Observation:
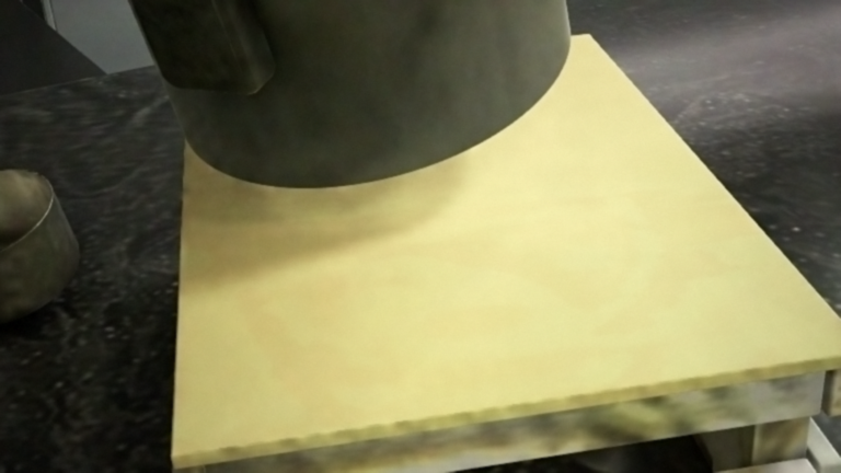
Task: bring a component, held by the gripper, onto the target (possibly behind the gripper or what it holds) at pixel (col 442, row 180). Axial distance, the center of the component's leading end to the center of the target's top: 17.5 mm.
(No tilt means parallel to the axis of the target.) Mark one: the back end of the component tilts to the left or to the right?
left
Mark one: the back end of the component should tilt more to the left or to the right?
right
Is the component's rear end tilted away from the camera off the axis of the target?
no
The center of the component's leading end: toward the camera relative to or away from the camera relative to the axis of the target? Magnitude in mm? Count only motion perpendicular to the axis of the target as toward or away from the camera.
24 mm away
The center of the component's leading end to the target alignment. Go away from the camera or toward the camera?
toward
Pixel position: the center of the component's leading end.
(372, 66)
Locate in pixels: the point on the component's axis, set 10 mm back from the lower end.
(361, 27)
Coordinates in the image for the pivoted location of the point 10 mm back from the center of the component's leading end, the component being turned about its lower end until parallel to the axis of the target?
(368, 23)
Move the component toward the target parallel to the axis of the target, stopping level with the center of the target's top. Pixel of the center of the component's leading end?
(379, 138)
